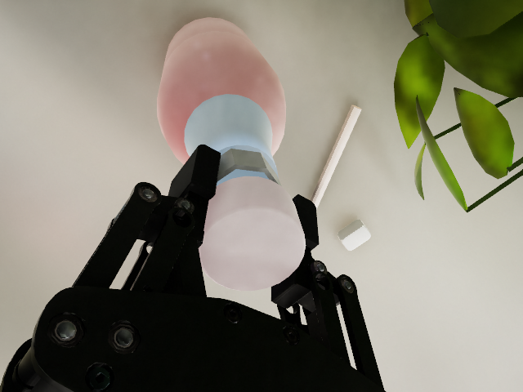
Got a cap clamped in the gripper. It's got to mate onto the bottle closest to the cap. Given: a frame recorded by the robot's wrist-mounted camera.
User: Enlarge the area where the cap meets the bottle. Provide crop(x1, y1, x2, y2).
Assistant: crop(140, 90, 340, 290)
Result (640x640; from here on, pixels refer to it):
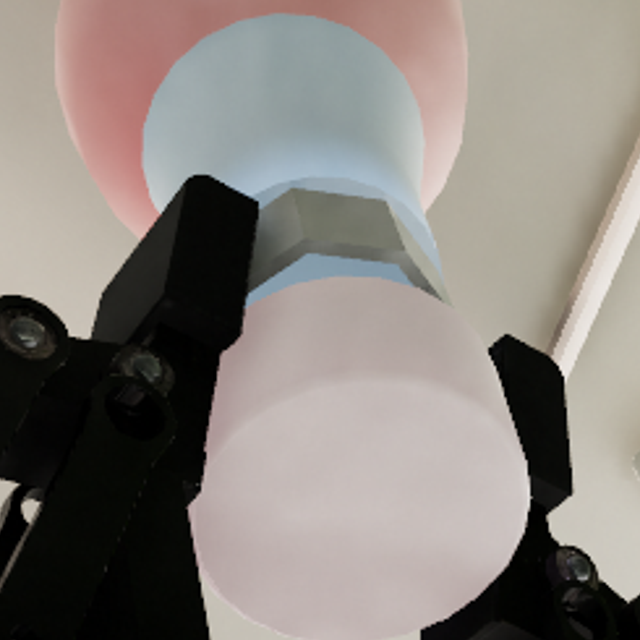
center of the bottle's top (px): (332, 356)
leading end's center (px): (343, 414)
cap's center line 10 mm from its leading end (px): (353, 478)
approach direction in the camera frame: [-0.15, -0.45, 0.88]
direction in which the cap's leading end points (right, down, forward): [-0.12, -0.52, 0.85]
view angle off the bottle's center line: 28°
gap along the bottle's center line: 2.1 mm
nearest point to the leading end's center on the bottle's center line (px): (335, 366)
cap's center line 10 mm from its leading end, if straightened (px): (356, 470)
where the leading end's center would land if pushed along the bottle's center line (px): (340, 403)
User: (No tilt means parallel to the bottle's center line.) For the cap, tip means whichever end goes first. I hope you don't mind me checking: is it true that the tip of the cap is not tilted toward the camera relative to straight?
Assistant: No
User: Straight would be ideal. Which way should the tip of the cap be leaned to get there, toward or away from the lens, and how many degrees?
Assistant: Away from the lens, 4°
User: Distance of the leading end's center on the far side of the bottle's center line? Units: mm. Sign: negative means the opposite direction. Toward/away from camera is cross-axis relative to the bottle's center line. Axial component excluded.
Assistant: 5.2
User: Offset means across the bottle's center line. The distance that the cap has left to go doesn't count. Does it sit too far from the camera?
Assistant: Yes.
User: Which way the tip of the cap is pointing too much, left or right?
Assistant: It points too much to the right.
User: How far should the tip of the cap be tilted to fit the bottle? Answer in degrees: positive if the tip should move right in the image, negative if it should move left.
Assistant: -2°
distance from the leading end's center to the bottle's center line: 5.3 mm
